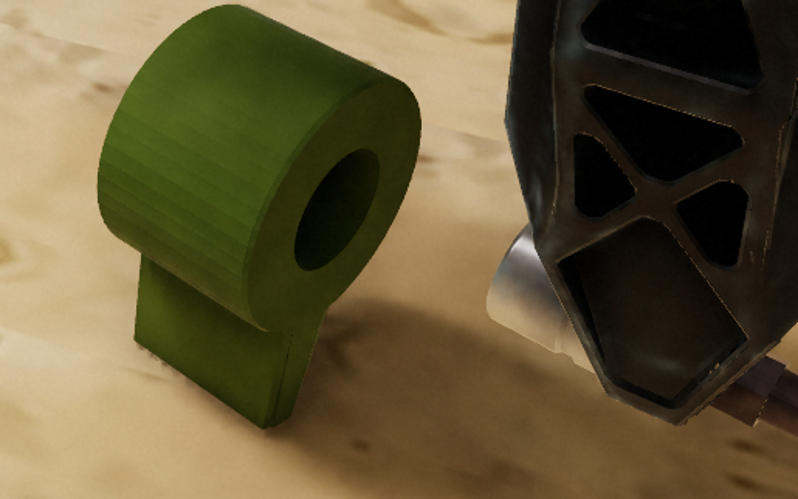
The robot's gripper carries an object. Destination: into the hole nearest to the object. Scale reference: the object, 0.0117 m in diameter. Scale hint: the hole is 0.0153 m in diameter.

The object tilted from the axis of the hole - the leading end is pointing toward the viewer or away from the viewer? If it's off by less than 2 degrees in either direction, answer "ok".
Toward
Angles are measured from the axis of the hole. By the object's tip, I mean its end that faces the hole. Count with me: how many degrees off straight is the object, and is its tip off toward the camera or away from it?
4 degrees, toward the camera.
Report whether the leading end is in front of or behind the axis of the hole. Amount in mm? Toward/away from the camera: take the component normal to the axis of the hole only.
In front, 3 mm
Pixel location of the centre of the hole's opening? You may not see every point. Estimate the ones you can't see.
x=337, y=210
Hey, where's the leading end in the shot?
x=514, y=264
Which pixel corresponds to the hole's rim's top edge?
x=372, y=150
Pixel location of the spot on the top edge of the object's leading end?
x=542, y=213
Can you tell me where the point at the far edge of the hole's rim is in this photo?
x=362, y=223
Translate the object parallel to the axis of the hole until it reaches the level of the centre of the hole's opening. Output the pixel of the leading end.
x=344, y=173
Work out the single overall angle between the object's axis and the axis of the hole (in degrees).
5 degrees
